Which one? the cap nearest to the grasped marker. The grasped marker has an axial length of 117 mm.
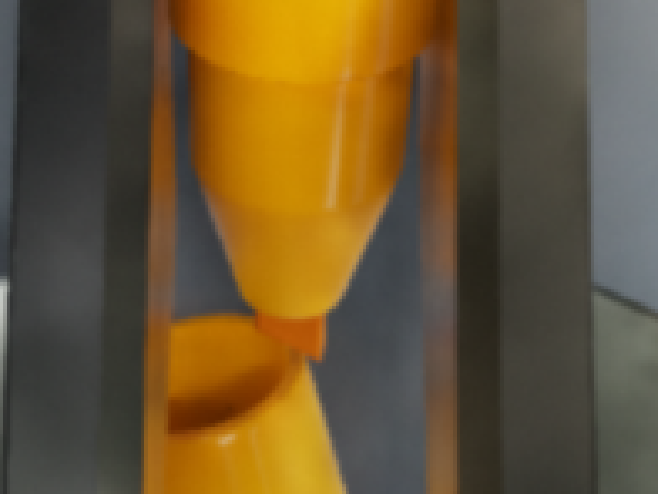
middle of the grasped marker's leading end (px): (297, 350)
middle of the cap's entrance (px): (194, 375)
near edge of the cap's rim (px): (205, 428)
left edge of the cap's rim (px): (100, 399)
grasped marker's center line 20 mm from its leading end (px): (307, 101)
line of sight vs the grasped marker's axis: 52°
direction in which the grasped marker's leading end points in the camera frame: [-0.05, 0.78, 0.62]
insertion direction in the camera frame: [0.17, 0.81, 0.56]
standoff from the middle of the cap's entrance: 2 mm
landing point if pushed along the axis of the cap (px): (304, 378)

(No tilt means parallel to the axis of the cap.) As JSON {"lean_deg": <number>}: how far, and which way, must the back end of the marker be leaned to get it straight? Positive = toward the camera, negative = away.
{"lean_deg": -6}

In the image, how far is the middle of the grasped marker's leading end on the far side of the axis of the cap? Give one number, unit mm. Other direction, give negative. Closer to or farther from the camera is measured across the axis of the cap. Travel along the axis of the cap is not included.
-4

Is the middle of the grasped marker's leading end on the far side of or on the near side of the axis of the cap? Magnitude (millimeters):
near side, 4 mm

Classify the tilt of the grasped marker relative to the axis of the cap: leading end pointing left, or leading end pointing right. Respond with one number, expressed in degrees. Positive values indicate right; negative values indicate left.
-12

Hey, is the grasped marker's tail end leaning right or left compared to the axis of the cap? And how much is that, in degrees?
right, 12°
